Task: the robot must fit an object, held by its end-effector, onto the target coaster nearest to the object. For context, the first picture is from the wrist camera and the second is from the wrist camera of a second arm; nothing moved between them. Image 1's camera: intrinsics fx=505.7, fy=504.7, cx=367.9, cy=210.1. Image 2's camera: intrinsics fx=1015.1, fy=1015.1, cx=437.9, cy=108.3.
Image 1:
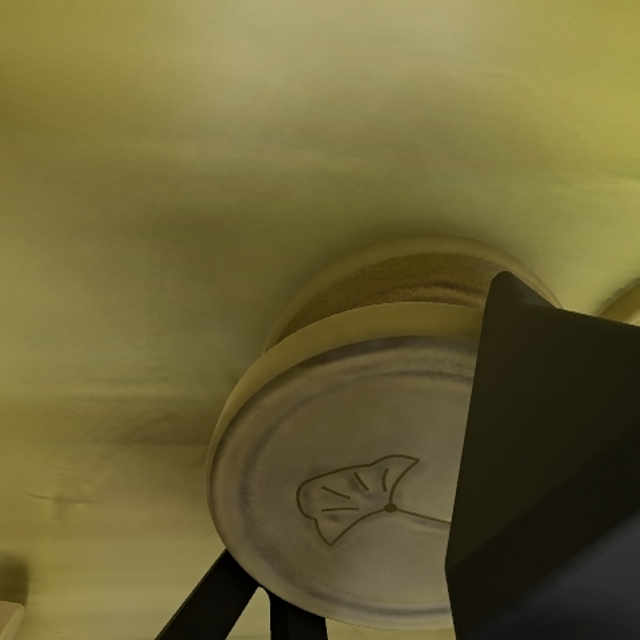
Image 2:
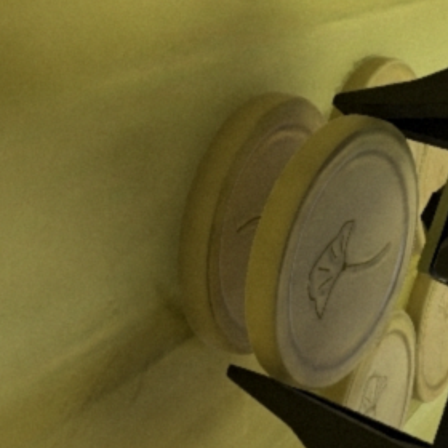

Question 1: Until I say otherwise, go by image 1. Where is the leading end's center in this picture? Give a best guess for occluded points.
(409, 464)
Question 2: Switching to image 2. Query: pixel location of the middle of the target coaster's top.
(278, 224)
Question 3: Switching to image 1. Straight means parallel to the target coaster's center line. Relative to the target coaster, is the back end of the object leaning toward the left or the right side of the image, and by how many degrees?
Toward the left side, 6 degrees
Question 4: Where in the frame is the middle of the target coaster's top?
(422, 394)
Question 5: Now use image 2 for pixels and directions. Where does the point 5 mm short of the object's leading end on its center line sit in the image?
(342, 251)
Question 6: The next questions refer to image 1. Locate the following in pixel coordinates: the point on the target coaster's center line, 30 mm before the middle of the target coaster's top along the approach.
(453, 504)
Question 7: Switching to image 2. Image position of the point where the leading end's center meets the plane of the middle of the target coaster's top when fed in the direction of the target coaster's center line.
(267, 233)
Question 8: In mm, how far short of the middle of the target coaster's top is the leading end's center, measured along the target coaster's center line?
20 mm
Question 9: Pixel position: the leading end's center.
(327, 247)
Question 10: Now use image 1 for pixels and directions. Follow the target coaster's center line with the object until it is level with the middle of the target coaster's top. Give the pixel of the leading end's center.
(395, 396)
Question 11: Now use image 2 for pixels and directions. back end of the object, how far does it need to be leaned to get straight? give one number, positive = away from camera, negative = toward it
+5°
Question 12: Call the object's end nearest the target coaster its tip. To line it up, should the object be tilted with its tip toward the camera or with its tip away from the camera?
Tilt it 5° with its tip toward the camera.
